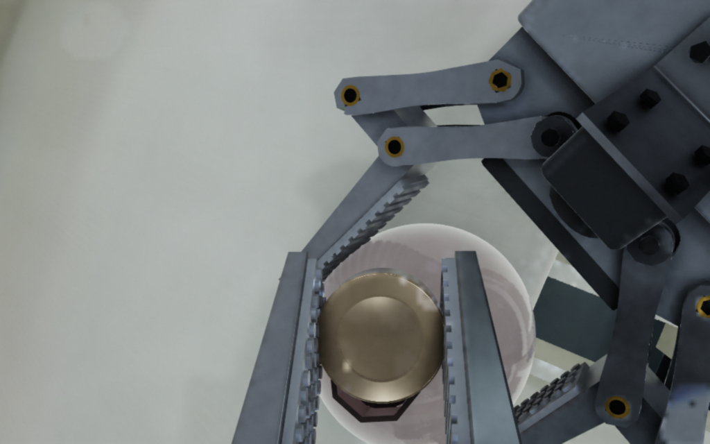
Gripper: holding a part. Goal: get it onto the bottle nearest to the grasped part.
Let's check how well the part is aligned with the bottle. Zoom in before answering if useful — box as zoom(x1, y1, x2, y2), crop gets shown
zoom(280, 150, 570, 440)
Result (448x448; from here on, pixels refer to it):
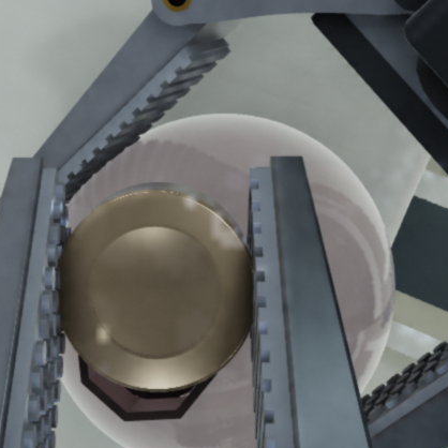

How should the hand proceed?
Swing the part's tail end 9.3 deg left and 2.0 deg up in the image, pivoting on its leading end. Shift the part 2.9 mm left and 12.2 mm down in the image. Then guide it straight on.
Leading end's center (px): (159, 275)
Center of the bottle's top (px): (145, 349)
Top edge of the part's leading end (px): (159, 181)
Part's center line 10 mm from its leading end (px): (156, 286)
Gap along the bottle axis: 2.6 mm
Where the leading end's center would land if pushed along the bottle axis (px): (162, 272)
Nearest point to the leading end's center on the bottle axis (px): (141, 352)
